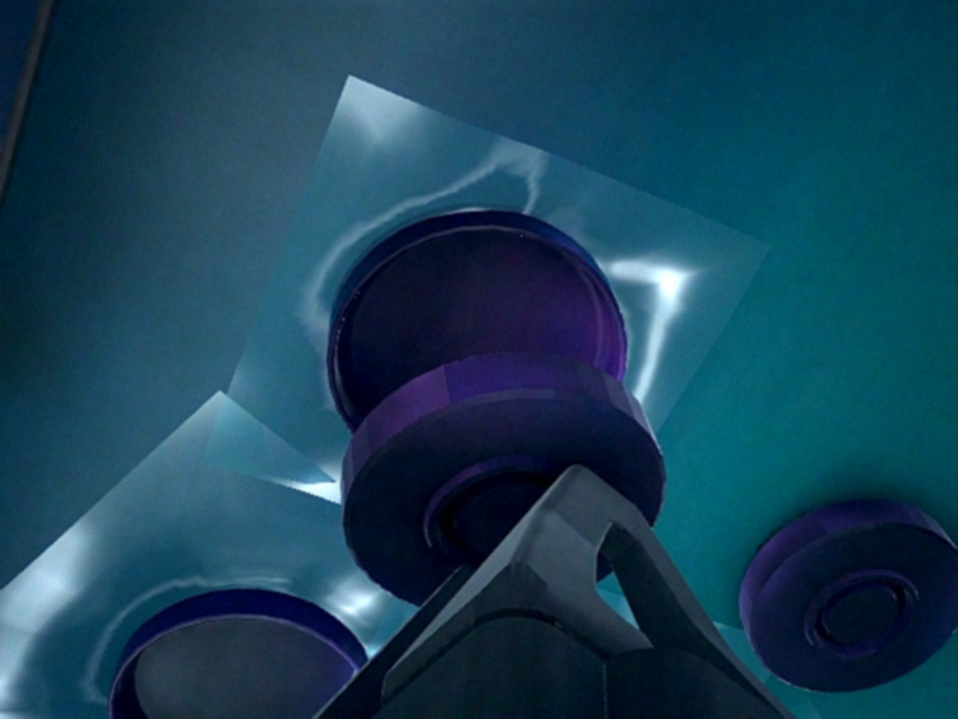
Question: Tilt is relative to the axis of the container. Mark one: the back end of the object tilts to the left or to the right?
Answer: right

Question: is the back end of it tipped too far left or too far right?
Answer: right

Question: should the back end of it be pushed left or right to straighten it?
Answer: left

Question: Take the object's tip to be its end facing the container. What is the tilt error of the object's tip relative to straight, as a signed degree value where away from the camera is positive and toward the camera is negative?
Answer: -10.9°
